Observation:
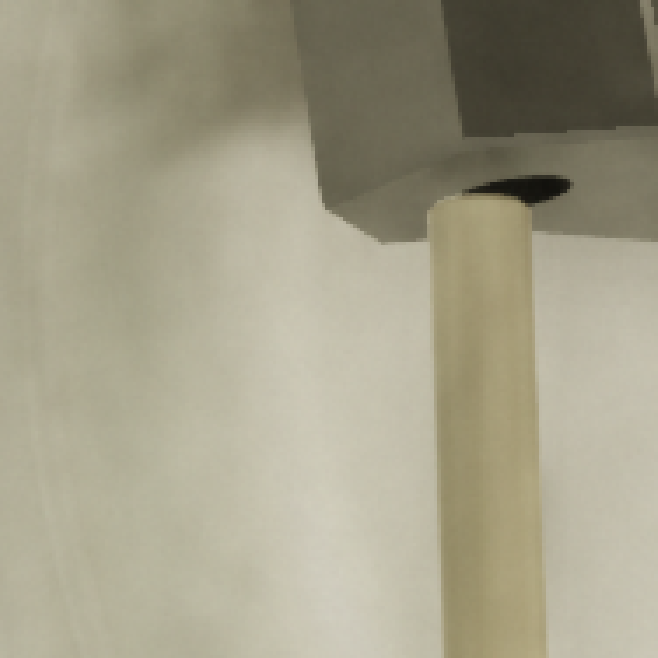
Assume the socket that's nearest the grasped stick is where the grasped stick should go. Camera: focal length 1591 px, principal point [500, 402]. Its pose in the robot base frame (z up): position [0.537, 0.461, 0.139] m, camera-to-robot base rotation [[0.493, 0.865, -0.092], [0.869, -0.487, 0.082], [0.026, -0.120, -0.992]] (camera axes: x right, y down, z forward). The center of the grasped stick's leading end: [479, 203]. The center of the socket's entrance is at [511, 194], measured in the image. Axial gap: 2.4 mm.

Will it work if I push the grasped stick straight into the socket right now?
No. Tilt the grasped stick's rear end 7.3° right, pivoting on its leading end. Move the grasped stick 0.19 cm right and 0.88 cm to the far side. Then slide it straight in.

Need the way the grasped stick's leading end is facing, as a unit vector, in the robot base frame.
[-0.89, 0.46, 0.01]

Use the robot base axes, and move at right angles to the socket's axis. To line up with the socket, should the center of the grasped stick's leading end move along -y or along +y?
+y

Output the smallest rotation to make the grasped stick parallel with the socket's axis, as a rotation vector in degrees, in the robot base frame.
[0, 0, 7]

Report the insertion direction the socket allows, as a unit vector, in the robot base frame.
[-0.94, 0.35, 0.00]
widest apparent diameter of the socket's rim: 125 px
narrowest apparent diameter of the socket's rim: 30 px
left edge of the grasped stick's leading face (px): [427, 205]
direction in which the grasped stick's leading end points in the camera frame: [-0.04, -0.99, 0.11]
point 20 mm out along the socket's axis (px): [567, 528]
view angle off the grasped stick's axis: 76.4°
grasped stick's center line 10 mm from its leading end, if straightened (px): [509, 386]
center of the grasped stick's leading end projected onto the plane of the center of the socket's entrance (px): [472, 160]
